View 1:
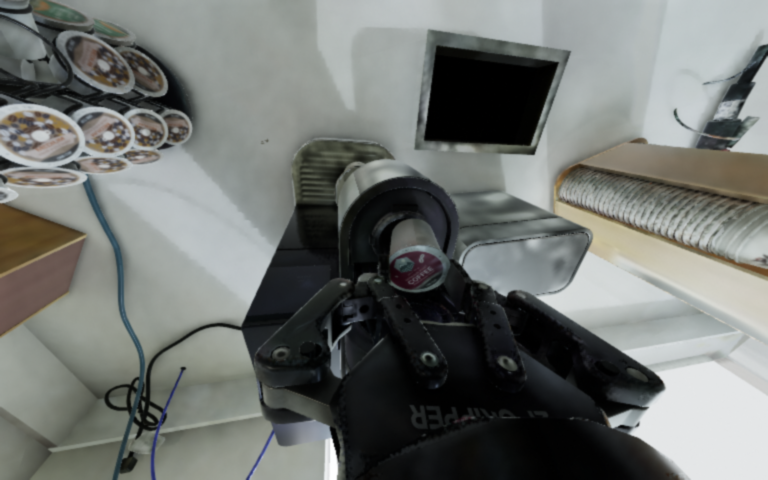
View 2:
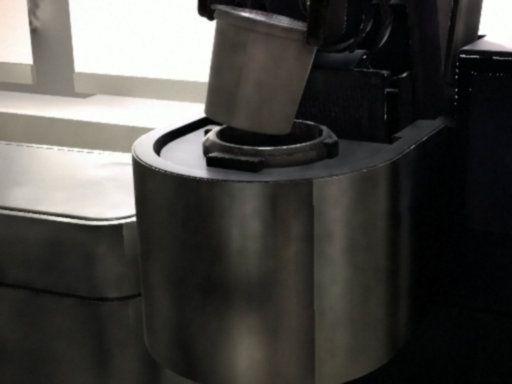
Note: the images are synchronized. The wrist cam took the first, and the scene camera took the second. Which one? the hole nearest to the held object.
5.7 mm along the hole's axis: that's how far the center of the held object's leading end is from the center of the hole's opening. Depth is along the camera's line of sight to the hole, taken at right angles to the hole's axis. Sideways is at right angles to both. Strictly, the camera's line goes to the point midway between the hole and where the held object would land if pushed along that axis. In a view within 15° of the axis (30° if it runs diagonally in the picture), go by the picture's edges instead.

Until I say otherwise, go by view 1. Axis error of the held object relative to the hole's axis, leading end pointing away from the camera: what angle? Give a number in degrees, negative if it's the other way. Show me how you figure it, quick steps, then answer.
Leading end at (412, 235)
30 mm back along its center line: (415, 257)
If it were straight, that would be at (423, 252)
The difference has a component of 1.2 px further from the camera
At about 1.0 px/mm, that's 1.2 / 1.0 = 1.2 mm
Its back end leans asin(1.2 / 30) = 2° that way, so its leading end points nearer to the camera
Answer: -2
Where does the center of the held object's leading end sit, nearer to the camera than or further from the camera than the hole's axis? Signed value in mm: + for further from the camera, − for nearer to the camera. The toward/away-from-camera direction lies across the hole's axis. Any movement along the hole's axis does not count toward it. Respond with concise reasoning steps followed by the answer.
View 1: leading end at (412, 235), hole at (402, 240)
View 2: leading end at (246, 122), hole at (269, 132)
Let g be the gap along the axis, d the offset away from view 1's camera, and s the offset to the right in view 1
s ≈ 9.8 mm
In view 1 it looks -0.3 mm out along the axis: 0.54 g + 0.84 d - 0.04 s = -0.3
In view 2 it looks 4.4 mm out along the axis: 0.97 g + 0.25 d - 0.02 s = 4.4
Solving: g = 5.6 mm, d = -3.5 mm
Answer: -3.5
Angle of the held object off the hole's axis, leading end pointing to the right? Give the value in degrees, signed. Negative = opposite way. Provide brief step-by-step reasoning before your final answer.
Leading end at (412, 235)
30 mm back along its center line: (415, 257)
If it were straight, that would be at (423, 252)
The difference has a component of 9.5 px to the left
At about 1.26 px/mm, that's 9.5 / 1.26 = 7.5 mm
Its back end leans asin(7.5 / 30) = 14° that way, so its leading end points to the right
Answer: 14
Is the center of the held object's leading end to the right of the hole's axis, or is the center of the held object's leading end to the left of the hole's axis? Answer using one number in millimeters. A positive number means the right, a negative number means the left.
9.8
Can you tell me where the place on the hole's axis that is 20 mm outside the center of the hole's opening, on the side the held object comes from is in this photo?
(408, 251)
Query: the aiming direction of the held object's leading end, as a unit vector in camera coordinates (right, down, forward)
[0.02, -0.61, 0.79]
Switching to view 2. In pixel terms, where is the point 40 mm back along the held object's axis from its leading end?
(267, 29)
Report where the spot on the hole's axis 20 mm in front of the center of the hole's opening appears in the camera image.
(268, 86)
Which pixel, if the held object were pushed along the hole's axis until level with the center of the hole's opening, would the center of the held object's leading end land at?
(247, 135)
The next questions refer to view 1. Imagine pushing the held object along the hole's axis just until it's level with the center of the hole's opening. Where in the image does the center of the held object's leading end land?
(410, 232)
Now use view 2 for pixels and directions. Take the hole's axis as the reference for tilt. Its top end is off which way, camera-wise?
Away from the camera.
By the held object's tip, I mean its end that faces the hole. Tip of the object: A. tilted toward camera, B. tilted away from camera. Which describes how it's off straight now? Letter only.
A
